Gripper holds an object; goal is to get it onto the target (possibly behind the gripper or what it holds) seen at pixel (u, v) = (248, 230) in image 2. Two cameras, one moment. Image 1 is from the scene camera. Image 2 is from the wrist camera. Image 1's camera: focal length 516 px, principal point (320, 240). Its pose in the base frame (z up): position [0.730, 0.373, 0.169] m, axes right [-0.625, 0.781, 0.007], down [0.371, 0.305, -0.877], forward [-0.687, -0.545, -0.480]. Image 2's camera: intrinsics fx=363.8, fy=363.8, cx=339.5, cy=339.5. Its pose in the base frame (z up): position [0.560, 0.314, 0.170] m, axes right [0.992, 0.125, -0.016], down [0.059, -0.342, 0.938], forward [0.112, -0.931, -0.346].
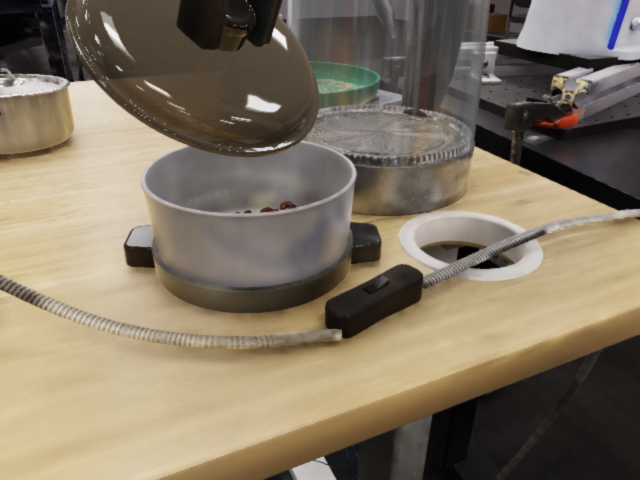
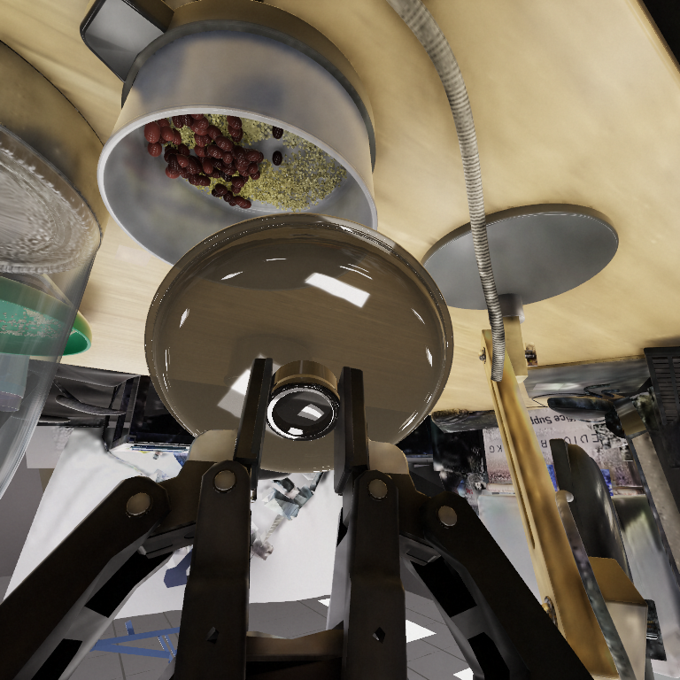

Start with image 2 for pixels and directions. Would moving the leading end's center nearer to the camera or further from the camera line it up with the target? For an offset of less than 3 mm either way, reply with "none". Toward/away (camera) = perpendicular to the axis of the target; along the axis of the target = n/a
Further

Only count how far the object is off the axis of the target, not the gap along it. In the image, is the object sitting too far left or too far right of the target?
Right

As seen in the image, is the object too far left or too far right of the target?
Too far right

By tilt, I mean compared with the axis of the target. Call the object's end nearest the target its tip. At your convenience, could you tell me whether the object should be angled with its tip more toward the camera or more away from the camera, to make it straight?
Toward

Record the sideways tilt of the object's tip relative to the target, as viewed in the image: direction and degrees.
Right, 3.0°

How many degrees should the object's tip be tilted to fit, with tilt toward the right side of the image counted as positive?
-3.0°
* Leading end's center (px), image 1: (206, 54)
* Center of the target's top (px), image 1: (250, 168)
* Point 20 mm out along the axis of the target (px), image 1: (248, 135)
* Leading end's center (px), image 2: (304, 366)
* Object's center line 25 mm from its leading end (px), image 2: (303, 407)
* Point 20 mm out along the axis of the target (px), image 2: (243, 266)
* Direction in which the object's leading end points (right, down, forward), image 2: [-0.07, -0.51, 0.86]
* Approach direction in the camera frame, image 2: [0.02, -0.94, 0.35]
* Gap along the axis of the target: 68 mm
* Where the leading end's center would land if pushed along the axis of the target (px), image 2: (311, 227)
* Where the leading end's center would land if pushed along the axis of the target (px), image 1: (218, 186)
